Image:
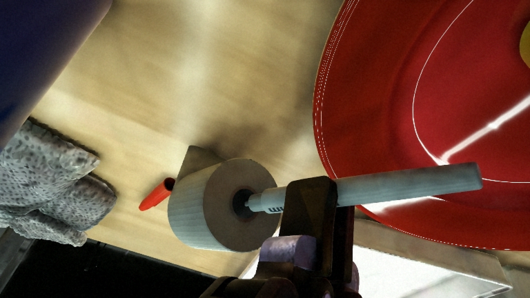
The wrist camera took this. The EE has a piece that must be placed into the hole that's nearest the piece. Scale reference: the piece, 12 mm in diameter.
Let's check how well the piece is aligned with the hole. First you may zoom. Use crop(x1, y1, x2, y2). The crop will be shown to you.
crop(190, 170, 290, 270)
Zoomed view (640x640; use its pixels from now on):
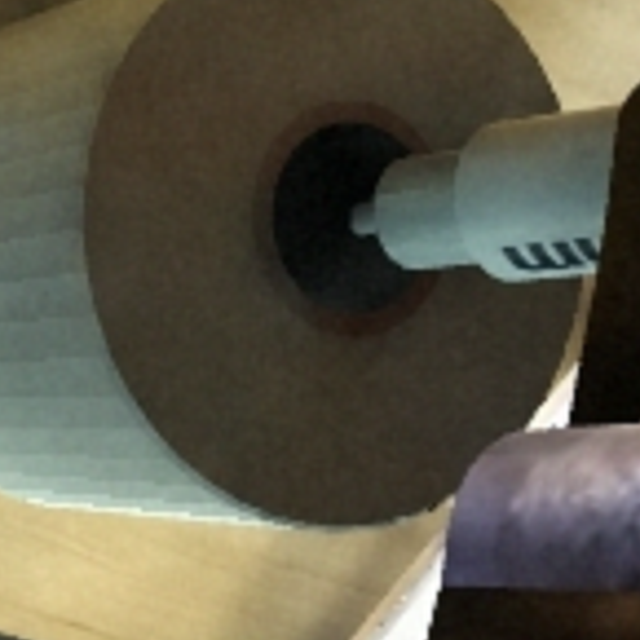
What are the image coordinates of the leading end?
[353, 220]
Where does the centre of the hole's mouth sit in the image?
[355, 216]
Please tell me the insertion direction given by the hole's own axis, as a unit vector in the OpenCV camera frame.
[-0.59, 0.21, 0.78]
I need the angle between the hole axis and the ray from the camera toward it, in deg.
33 degrees
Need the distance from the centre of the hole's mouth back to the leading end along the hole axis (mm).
1.2 mm
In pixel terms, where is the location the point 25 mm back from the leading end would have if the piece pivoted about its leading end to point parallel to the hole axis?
[539, 195]
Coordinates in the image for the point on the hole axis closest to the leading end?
[363, 215]
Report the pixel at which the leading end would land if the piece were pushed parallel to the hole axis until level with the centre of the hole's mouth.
[345, 221]
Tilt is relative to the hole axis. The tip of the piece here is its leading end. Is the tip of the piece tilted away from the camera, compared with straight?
No
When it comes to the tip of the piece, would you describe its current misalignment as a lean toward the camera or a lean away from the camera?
Toward
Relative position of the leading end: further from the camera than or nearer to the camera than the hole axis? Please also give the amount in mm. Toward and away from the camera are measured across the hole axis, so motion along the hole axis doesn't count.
nearer, 1.0 mm
